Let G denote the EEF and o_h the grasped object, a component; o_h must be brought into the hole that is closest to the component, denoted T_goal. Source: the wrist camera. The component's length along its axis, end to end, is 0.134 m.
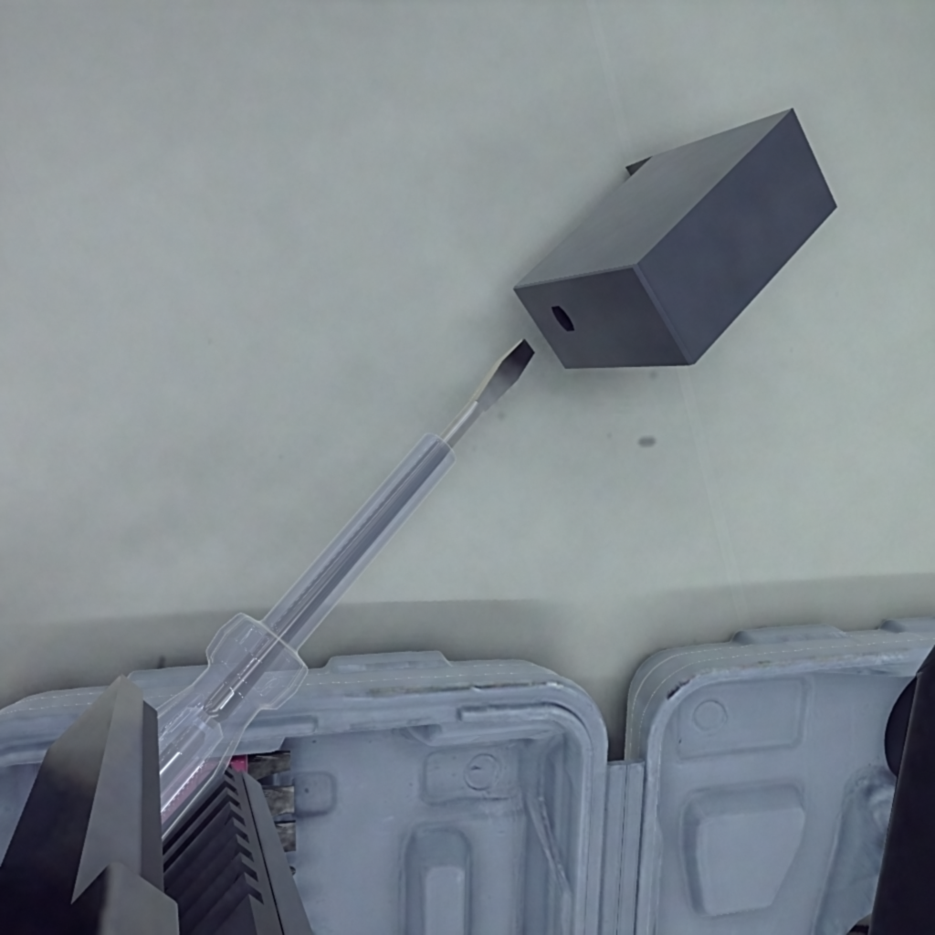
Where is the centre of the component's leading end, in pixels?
[528, 345]

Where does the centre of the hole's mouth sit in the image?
[563, 318]

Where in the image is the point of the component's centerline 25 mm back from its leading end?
[433, 456]

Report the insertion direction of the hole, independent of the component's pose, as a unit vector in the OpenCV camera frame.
[0.67, -0.68, 0.32]

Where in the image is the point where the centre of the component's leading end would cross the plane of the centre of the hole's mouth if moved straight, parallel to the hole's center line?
[554, 320]

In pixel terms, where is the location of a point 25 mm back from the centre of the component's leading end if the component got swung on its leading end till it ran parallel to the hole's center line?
[422, 449]

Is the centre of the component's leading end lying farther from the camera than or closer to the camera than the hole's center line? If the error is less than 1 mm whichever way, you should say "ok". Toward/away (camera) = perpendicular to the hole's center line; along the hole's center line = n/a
farther

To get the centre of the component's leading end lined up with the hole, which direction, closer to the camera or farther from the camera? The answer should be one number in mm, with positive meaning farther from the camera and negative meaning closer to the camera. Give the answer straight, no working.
-2

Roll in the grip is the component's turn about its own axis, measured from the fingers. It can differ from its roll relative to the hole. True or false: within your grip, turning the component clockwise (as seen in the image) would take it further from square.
True

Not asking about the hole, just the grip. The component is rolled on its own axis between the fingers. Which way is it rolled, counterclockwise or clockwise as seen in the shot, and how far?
Clockwise, 8°

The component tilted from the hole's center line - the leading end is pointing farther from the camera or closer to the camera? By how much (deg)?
2 degrees farther

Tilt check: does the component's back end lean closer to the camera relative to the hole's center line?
yes

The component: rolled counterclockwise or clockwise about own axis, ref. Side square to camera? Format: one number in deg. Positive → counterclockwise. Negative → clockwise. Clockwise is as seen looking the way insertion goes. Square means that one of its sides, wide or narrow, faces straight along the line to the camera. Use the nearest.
-24

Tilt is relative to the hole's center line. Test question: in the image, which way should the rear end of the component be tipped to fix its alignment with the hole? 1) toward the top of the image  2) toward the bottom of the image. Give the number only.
1

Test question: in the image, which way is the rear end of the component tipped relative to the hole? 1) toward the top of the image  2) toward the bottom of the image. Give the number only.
2
